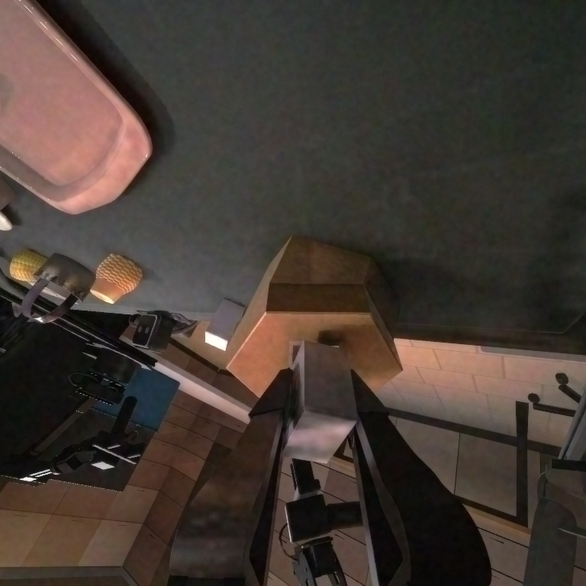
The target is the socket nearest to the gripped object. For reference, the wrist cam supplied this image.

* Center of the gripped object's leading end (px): [313, 368]
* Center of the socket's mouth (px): [314, 369]
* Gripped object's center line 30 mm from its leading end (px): [315, 424]
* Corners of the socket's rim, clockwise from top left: [292, 345], [340, 345], [333, 391], [292, 390]
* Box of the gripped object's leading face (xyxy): [283, 338, 346, 393]
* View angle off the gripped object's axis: 50°
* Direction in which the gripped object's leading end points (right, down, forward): [0.03, -0.58, 0.81]
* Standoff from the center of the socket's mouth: 5 mm
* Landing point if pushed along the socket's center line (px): [313, 359]
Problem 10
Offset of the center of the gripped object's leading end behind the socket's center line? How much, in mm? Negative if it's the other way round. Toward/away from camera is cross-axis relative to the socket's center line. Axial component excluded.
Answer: -8
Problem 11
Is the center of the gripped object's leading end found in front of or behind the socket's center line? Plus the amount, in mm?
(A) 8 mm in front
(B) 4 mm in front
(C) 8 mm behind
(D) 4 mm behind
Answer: A
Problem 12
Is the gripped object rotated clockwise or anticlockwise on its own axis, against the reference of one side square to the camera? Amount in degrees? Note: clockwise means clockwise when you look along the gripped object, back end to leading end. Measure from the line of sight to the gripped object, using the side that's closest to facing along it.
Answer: Clockwise, 19°
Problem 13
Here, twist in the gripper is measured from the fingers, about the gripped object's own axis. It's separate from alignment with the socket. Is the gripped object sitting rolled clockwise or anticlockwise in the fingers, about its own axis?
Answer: Clockwise
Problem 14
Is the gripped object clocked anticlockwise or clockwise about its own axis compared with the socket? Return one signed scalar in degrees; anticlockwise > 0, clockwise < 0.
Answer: -15
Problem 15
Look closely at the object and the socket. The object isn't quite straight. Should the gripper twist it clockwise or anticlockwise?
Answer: anticlockwise
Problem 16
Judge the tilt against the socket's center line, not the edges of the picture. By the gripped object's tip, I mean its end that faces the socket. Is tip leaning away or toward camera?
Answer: away
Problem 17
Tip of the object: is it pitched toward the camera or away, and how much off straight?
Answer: Away, 3°
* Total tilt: 3°
